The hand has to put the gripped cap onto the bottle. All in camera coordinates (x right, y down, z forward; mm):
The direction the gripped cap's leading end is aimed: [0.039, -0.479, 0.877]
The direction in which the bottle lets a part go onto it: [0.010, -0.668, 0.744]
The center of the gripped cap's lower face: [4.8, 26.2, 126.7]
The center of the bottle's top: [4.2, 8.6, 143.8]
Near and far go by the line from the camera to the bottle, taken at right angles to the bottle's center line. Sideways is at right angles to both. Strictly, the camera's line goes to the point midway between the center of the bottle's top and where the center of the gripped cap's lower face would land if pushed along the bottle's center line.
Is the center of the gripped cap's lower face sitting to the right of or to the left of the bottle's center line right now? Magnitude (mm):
0.8 mm right
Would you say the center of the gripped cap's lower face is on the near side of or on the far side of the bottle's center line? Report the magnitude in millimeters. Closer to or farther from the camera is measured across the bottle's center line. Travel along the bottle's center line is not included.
1.6 mm to the far side
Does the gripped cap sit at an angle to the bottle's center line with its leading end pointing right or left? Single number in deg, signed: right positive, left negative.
+1
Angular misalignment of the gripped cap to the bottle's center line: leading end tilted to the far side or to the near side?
far side
